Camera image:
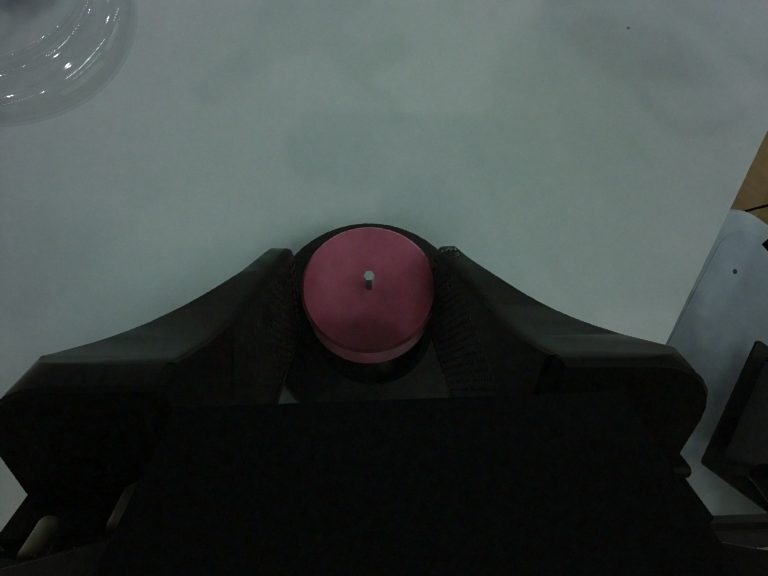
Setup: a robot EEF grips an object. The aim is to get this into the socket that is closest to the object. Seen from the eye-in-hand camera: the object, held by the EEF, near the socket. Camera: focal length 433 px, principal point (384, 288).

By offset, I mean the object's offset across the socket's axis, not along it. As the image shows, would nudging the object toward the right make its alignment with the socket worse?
No
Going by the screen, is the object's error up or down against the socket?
The error is up on the screen.
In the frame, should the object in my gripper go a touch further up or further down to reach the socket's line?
down
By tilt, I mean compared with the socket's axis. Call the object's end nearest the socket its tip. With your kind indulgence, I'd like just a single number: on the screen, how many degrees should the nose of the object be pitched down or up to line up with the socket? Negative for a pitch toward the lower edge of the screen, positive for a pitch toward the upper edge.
+12°
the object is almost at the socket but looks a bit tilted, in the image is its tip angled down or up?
its tip is angled down.
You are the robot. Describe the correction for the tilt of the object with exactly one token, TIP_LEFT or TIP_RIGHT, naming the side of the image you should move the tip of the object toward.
TIP_LEFT
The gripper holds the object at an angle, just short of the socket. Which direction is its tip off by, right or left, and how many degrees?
Right, 8 degrees
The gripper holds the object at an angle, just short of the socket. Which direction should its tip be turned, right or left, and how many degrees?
Left, 8 degrees
